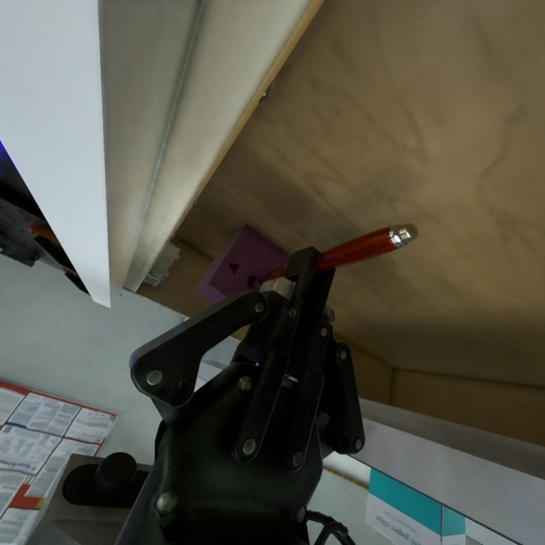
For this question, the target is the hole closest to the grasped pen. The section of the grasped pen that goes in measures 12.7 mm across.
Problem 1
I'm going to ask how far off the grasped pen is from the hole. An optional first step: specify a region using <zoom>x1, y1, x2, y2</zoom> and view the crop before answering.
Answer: <zoom>190, 240, 290, 340</zoom>
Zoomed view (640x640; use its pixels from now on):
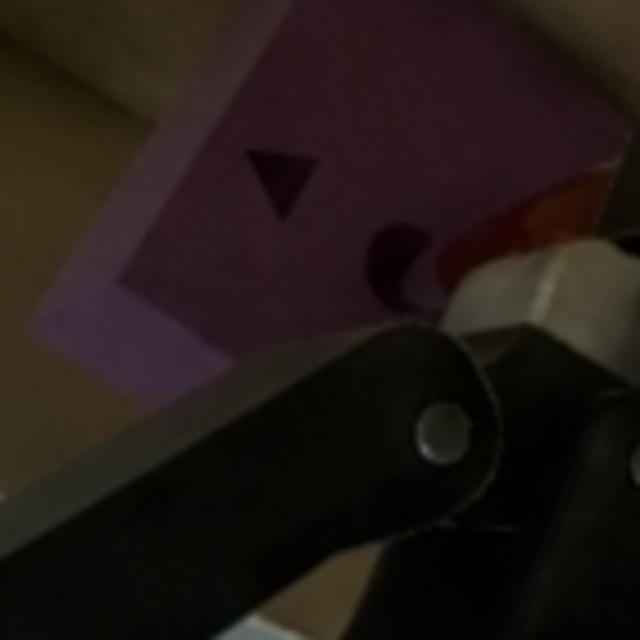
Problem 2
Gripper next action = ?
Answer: Move the grasped pen 2.9 mm up in the image and 2.3 mm away from the camera. Then slide it straight in.
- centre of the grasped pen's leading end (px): (409,289)
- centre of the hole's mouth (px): (407,269)
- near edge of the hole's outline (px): (367,282)
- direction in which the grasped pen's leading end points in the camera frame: [-0.57, 0.21, 0.80]
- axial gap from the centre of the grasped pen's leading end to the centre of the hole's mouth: 2.6 mm
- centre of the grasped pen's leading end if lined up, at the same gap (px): (416,265)
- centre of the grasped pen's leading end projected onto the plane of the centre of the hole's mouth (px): (400,292)
